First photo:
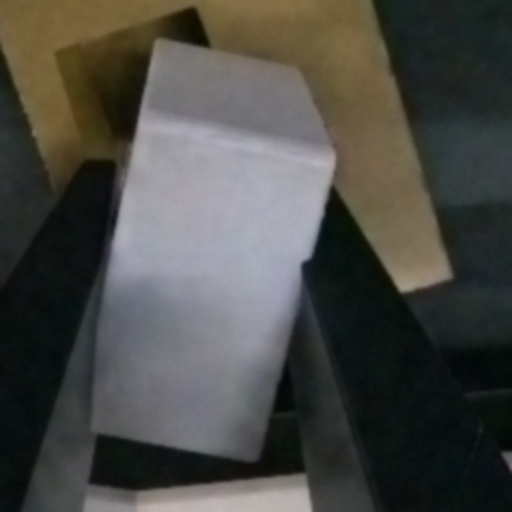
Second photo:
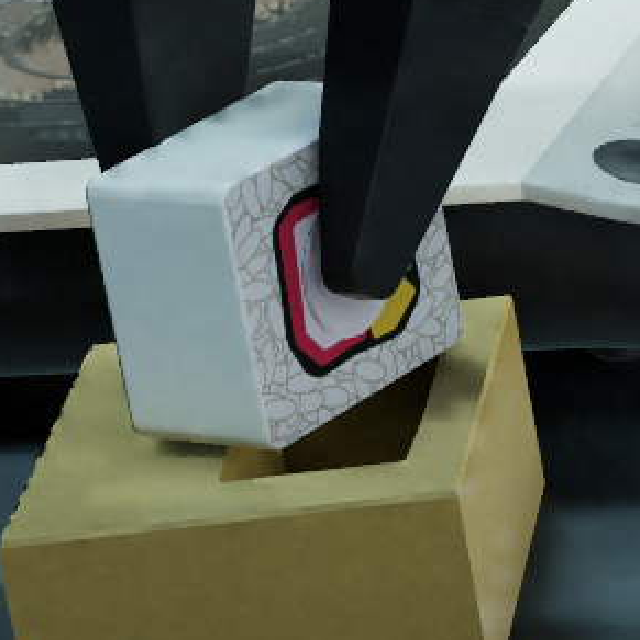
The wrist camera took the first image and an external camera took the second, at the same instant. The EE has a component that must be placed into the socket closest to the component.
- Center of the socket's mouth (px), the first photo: (166, 150)
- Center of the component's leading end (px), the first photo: (200, 171)
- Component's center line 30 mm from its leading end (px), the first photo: (201, 295)
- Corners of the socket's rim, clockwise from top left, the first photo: (49, 52), (198, 4), (278, 244), (135, 287)
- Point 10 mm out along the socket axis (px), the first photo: (162, 179)
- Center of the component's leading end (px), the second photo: (302, 389)
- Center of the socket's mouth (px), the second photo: (332, 409)
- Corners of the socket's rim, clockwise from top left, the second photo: (260, 361), (445, 339), (409, 460), (214, 483)
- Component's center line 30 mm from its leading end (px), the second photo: (254, 139)
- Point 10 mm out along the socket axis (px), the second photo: (317, 326)
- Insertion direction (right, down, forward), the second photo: [0.18, 0.93, 0.32]
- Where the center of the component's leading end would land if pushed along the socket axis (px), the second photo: (304, 400)
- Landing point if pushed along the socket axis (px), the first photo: (200, 168)

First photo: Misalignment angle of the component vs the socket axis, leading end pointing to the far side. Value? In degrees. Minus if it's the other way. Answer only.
-1

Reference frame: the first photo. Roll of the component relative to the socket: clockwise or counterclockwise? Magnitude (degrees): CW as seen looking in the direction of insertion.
Clockwise, 30°

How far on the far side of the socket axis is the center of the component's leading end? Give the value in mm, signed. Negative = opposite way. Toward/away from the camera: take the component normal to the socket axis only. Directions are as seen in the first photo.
+2.3

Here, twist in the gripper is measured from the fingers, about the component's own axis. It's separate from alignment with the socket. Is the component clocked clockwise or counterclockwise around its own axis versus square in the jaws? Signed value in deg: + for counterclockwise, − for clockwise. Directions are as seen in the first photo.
-12
